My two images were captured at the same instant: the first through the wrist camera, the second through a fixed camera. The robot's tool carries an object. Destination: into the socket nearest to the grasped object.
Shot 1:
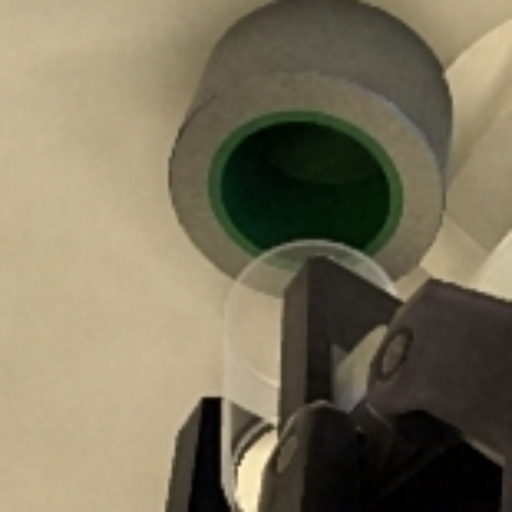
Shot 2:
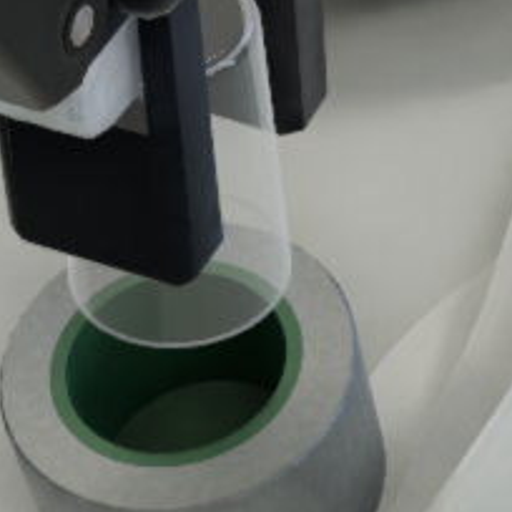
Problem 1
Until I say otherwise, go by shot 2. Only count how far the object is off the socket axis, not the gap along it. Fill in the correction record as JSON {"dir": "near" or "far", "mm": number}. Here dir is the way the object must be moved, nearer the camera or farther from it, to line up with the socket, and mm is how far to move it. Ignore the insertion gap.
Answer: {"dir": "far", "mm": 5.4}

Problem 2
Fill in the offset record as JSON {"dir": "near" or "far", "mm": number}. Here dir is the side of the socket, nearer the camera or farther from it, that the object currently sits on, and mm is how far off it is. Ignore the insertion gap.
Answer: {"dir": "near", "mm": 5.4}

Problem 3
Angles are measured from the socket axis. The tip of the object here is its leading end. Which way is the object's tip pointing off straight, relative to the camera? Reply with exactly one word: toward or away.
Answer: toward

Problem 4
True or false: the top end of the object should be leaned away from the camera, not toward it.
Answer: False
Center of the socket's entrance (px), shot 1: (305, 194)
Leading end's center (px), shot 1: (312, 318)
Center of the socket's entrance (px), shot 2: (175, 361)
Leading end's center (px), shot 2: (179, 269)
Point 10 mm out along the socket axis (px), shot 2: (158, 307)
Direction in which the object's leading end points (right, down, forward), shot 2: [0.12, 0.70, 0.70]
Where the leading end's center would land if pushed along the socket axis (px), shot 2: (215, 389)
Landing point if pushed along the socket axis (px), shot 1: (332, 223)

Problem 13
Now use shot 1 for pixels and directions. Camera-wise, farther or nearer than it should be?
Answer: Farther
